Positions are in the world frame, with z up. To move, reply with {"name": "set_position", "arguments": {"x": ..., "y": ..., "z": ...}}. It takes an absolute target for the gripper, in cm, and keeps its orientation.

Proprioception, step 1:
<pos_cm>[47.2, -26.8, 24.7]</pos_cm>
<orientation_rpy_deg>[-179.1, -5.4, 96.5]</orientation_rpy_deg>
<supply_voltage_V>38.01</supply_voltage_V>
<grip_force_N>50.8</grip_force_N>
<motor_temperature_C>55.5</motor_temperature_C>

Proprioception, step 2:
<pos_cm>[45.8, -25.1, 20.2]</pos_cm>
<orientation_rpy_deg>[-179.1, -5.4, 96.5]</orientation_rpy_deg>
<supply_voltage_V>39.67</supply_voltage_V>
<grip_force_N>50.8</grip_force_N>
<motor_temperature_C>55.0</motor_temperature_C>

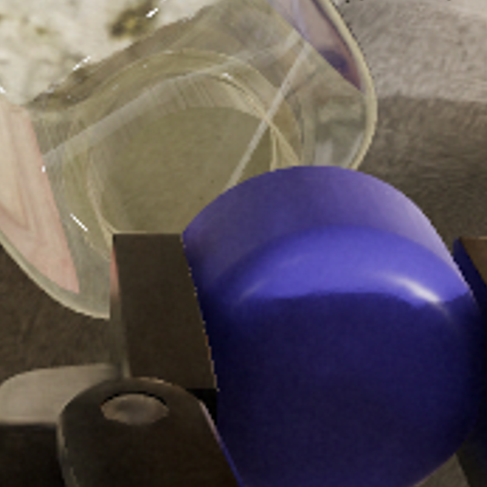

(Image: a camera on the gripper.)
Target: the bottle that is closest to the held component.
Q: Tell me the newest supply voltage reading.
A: 39.67 V

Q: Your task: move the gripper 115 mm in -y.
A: {"name": "set_position", "arguments": {"x": 45.8, "y": -36.6, "z": 20.2}}
